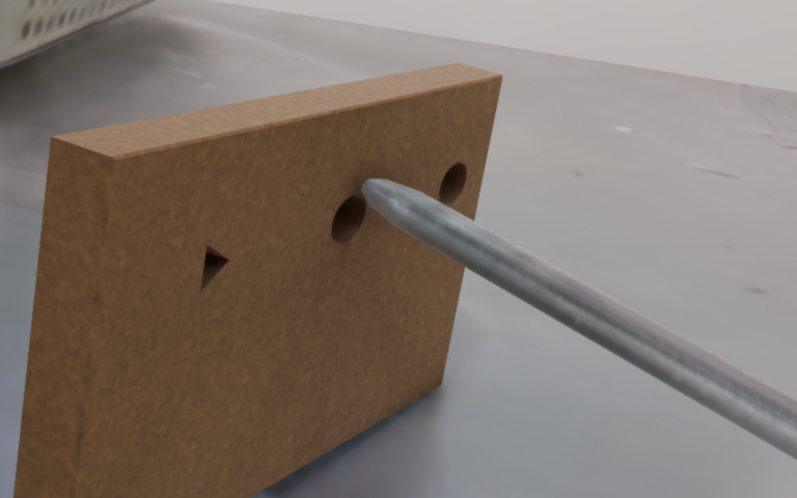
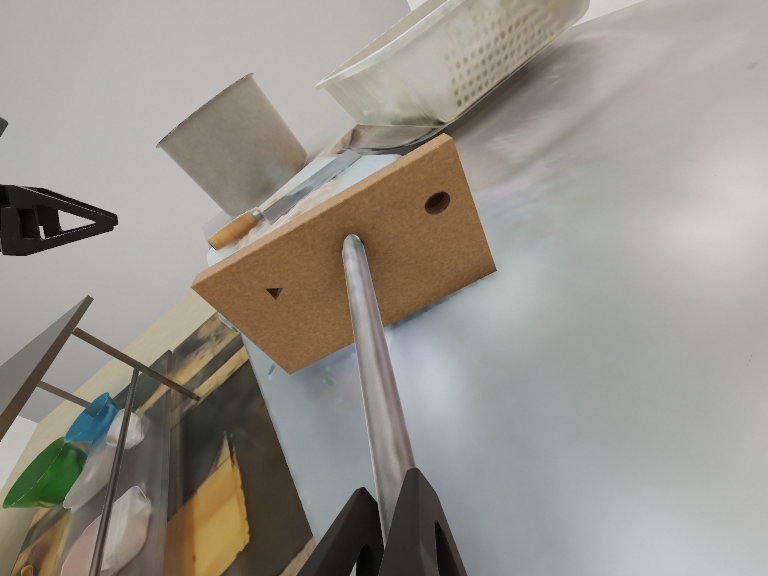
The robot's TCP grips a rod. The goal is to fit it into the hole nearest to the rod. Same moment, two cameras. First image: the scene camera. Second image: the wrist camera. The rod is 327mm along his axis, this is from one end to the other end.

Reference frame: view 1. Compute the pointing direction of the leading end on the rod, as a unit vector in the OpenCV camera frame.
[-0.79, -0.46, 0.42]
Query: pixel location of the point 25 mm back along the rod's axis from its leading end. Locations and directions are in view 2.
(355,261)
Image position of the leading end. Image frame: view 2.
(350,237)
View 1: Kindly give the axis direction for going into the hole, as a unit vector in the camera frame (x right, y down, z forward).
[-0.86, -0.29, 0.42]
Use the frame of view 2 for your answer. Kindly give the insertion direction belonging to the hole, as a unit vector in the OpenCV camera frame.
[-0.18, -0.56, 0.81]
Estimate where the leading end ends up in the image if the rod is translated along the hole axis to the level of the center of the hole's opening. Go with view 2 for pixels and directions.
(350,235)
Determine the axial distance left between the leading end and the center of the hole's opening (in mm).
2.1 mm
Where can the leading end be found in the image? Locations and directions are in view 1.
(367,185)
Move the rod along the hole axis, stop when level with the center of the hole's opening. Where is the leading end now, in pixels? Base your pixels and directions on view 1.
(360,183)
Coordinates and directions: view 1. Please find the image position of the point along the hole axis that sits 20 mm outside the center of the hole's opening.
(412,240)
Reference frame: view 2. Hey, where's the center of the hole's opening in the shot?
(353,249)
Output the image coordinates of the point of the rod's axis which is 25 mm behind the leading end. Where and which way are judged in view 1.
(440,226)
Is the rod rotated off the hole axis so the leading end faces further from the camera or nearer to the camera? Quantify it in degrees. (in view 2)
nearer, 10°
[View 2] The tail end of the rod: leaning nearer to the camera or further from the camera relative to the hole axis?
further
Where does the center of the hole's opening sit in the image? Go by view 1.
(348,219)
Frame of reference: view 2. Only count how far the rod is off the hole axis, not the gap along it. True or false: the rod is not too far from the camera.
True
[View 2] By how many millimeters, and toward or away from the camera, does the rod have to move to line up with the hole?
10.4 mm away from the camera.
